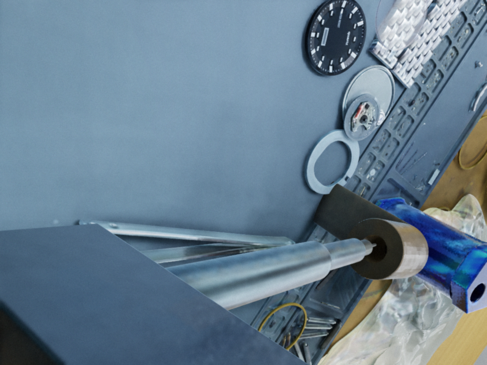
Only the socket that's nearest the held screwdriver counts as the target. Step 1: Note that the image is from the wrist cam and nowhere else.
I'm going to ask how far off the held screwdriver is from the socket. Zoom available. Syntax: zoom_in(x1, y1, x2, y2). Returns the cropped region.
zoom_in(330, 190, 440, 300)
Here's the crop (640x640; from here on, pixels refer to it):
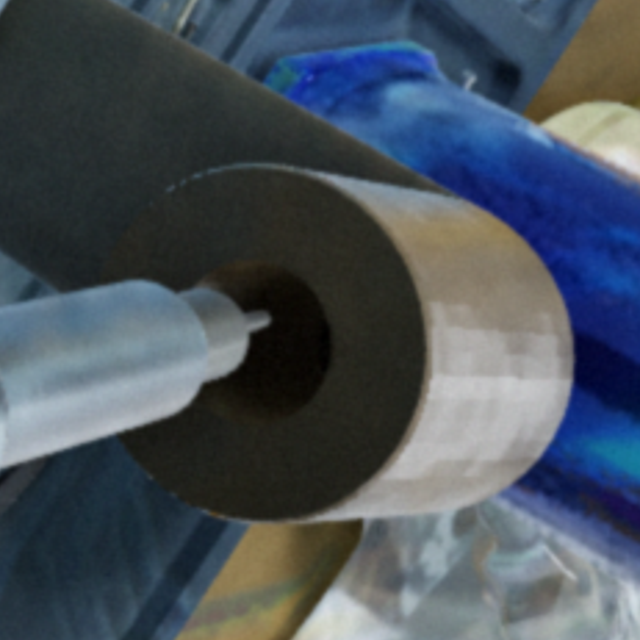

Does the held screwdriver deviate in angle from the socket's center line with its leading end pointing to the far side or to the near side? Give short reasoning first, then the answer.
Leading end at (263, 318)
30 mm back along its center line: (53, 372)
If it were straight, that would be at (39, 302)
The difference has a component of 14.2 px to the near side
At about 17.44 px/mm, that's 14.2 / 17.44 = 0.8 mm
Its back end leans asin(0.8 / 30) = 2° that way, so its leading end points to the far side
Answer: Far side

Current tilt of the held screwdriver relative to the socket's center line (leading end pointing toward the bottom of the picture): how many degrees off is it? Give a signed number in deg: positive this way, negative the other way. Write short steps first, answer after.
Leading end at (263, 318)
30 mm back along its center line: (53, 372)
If it were straight, that would be at (39, 302)
The difference has a component of 69.3 px toward the bottom of the picture
At about 19.22 px/mm, that's 69.3 / 19.22 = 3.6 mm
Its back end leans asin(3.6 / 30) = 7° that way, so its leading end points toward the top of the picture
Answer: -7

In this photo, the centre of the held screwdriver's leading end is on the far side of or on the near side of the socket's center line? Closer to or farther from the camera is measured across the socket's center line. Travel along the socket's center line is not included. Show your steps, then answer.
Leading end at (263, 318), socket at (251, 342)
Gap along the axis ≈ 7.2 mm
Pushed straight in, it lands at (308, 322)
Its miss has a component of 56.0 px to the near side
Scale that way ≈ 15.24 px/mm
Offset = 56.0 / 15.24 = 3.7 mm
Answer: Near side
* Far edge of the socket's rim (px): (174, 337)
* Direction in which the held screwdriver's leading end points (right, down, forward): [0.59, 0.01, 0.81]
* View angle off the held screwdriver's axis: 22 degrees
